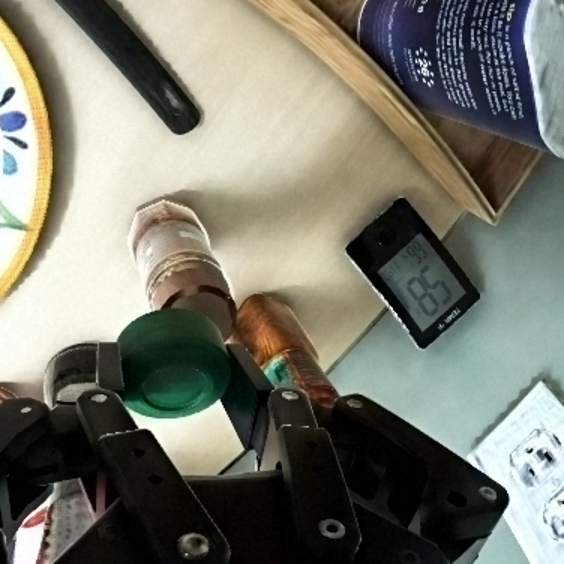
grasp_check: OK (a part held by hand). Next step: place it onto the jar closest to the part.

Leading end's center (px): (168, 350)
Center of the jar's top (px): (197, 323)
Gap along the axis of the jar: 26 mm
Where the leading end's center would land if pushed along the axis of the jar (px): (159, 314)
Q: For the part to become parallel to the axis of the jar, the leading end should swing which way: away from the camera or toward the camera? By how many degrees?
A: 8° away
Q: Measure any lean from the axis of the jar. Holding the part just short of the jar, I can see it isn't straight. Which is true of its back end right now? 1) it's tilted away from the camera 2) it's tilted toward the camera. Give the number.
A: 1
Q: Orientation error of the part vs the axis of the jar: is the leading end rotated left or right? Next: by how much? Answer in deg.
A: 4° right
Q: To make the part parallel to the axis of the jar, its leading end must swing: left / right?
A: Left
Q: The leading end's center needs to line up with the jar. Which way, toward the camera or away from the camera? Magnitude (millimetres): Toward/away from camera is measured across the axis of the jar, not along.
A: 10 mm away
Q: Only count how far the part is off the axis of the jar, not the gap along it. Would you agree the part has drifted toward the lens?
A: Yes
